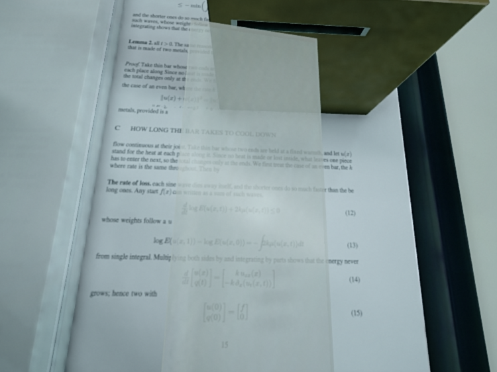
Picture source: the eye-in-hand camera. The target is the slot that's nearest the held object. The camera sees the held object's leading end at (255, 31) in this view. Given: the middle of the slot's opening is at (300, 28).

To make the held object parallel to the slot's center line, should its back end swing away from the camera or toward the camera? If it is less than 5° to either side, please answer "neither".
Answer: neither

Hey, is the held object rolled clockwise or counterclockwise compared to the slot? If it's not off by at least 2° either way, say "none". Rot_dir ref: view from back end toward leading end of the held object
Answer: clockwise

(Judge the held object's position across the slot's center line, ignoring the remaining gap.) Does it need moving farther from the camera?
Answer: Yes.

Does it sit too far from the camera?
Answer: No.

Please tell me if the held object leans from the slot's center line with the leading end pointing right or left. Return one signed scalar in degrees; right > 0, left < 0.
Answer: 0.3

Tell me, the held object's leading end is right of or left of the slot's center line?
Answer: left

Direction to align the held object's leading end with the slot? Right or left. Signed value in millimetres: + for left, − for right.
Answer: -15.3

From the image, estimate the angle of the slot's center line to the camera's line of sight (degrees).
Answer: 46.3°

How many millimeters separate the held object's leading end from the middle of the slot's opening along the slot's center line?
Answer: 3.3 mm

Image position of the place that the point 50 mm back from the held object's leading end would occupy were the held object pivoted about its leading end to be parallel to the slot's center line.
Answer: (255, 173)

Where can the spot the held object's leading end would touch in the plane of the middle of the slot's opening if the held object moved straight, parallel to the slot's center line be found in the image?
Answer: (256, 23)
